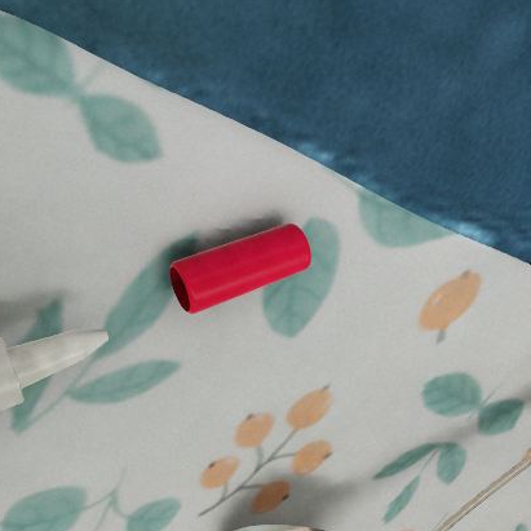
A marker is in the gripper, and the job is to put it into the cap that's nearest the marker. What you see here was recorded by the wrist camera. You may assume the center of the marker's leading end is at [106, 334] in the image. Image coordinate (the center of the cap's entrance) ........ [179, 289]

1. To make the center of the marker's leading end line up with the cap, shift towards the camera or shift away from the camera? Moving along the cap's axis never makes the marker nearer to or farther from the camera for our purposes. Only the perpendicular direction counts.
Away
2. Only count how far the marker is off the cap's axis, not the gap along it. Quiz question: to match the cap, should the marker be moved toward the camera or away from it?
Away from it
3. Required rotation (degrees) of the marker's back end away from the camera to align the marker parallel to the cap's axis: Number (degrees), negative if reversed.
3
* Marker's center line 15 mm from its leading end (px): [53, 354]
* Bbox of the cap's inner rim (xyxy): [170, 266, 189, 311]
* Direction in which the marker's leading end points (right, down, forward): [0.92, -0.33, 0.22]
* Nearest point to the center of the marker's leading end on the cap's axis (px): [97, 319]
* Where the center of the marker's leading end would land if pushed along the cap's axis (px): [191, 302]
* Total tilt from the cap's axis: 3°
